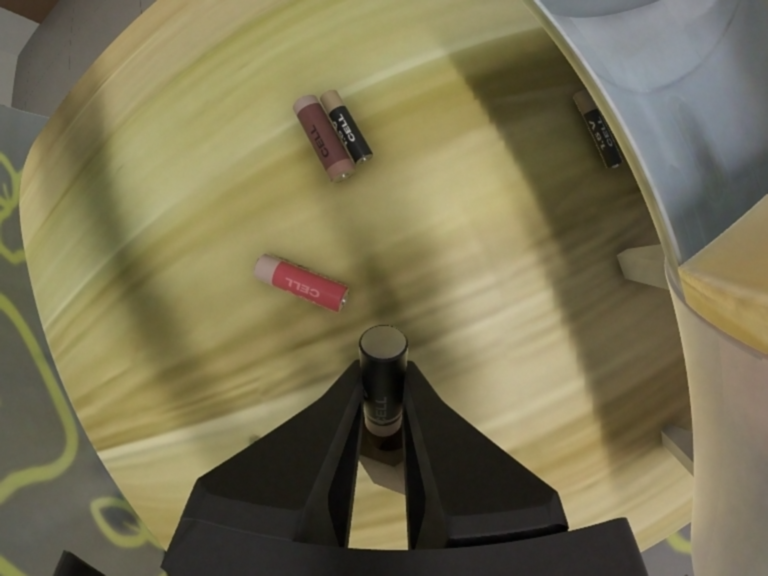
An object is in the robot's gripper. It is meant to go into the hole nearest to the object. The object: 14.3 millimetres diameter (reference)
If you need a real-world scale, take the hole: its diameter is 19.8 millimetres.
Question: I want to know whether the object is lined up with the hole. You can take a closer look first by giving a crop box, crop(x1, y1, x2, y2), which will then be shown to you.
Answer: crop(260, 300, 440, 480)
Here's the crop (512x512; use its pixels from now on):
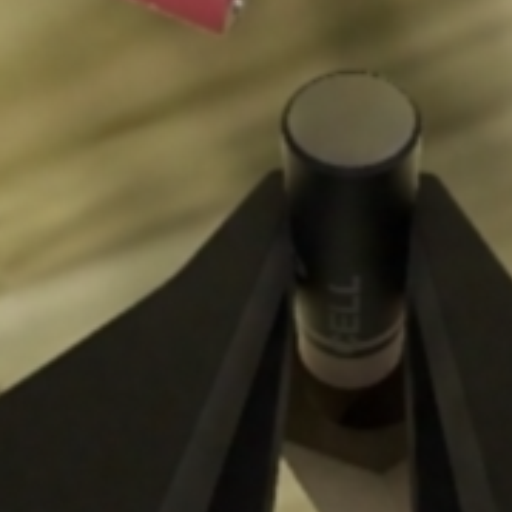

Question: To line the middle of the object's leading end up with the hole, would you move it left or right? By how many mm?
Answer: 1.8 mm right

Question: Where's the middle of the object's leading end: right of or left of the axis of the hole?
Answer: Left
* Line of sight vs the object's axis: 28°

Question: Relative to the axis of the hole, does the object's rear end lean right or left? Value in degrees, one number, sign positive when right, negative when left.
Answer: 10

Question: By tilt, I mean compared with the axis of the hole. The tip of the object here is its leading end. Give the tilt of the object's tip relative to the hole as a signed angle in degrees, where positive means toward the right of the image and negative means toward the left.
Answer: -10°
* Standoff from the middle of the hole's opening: 0.8 mm
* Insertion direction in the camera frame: [0.20, 0.80, 0.57]
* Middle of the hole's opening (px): (372, 367)
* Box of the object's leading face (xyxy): [301, 307, 399, 392]

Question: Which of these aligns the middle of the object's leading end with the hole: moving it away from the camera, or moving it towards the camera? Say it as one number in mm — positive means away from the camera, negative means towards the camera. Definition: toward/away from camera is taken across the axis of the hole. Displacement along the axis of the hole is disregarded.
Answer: -3.9

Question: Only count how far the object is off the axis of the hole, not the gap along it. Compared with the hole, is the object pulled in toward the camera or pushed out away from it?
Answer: Pushed out
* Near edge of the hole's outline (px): (394, 424)
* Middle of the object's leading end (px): (350, 348)
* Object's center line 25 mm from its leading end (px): (351, 254)
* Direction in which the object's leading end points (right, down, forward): [0.00, 0.77, 0.64]
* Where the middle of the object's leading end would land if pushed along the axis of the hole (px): (351, 351)

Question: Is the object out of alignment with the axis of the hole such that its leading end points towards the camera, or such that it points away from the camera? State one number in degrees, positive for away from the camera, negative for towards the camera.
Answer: 7
